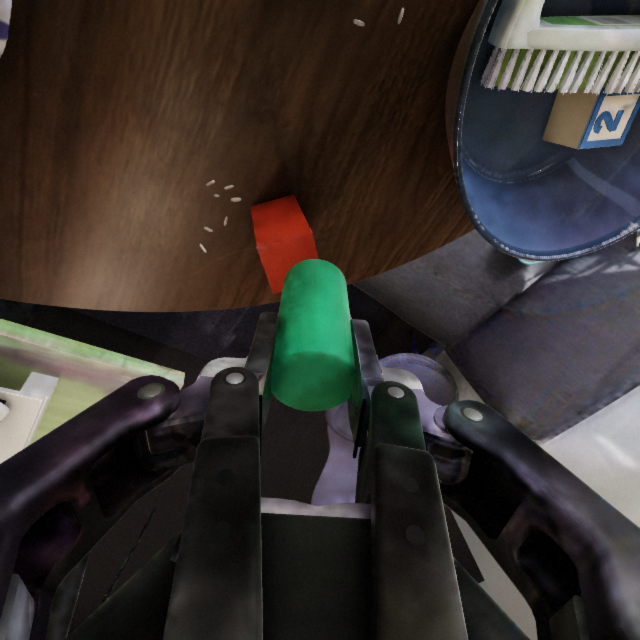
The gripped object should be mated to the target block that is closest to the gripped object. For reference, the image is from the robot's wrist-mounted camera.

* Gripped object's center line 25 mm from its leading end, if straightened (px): (327, 318)
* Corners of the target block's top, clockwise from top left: (256, 248), (312, 232), (323, 280), (272, 295)
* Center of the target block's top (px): (291, 265)
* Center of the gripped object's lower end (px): (314, 286)
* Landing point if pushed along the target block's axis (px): (305, 261)
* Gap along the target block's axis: 25 mm
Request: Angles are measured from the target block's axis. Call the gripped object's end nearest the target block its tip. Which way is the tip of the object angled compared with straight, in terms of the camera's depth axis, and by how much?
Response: Away from the camera, 4°
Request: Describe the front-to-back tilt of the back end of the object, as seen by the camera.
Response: Leaning toward the camera
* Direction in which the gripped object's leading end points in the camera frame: [0.00, -0.60, 0.80]
